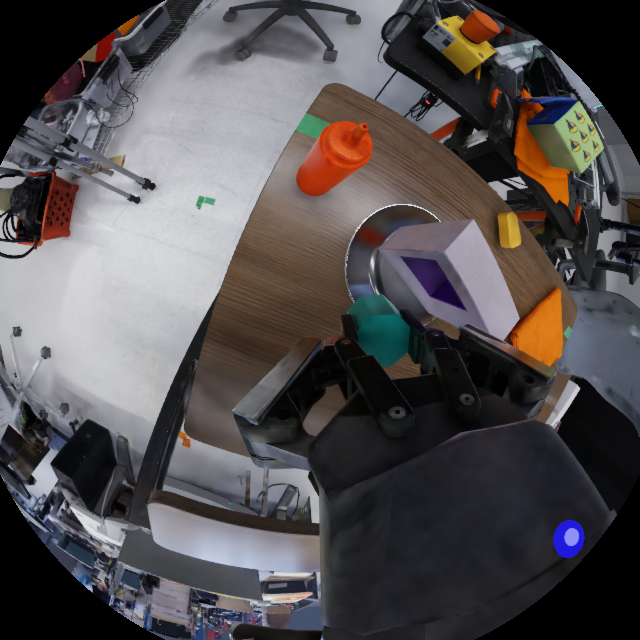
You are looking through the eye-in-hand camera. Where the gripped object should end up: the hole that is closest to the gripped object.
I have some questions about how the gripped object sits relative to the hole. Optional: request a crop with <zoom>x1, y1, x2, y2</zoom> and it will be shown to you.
<zoom>340, 210, 510, 380</zoom>
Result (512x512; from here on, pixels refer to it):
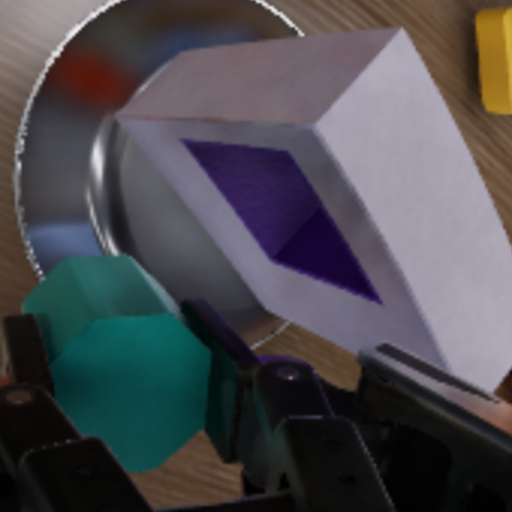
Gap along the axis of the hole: 34 mm
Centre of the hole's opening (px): (278, 215)
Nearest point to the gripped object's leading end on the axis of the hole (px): (182, 316)
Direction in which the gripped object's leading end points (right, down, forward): [0.66, -0.69, -0.30]
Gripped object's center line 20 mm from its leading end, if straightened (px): (107, 363)
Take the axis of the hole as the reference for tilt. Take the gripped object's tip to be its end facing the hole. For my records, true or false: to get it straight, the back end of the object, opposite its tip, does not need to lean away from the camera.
True
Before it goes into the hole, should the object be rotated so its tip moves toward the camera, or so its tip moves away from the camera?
It should be rotated so its tip moves away from the camera.
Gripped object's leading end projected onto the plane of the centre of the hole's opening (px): (267, 200)
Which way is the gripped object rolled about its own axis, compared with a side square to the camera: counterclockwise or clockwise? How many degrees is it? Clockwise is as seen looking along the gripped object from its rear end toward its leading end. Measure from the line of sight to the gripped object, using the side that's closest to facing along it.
26.3° clockwise
